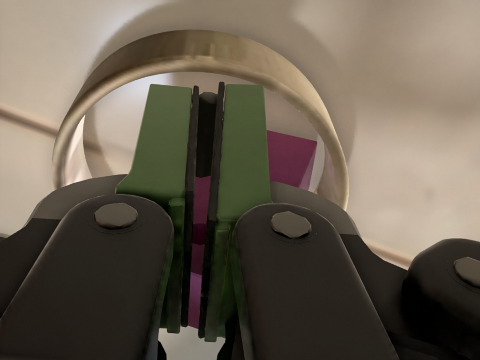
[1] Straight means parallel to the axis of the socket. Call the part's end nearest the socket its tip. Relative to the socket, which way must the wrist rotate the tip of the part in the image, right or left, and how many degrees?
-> Right, 6.1 degrees
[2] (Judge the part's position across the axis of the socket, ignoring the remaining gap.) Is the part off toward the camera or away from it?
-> away
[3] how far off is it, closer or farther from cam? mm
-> farther, 4 mm
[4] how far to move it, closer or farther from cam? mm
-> closer, 4 mm
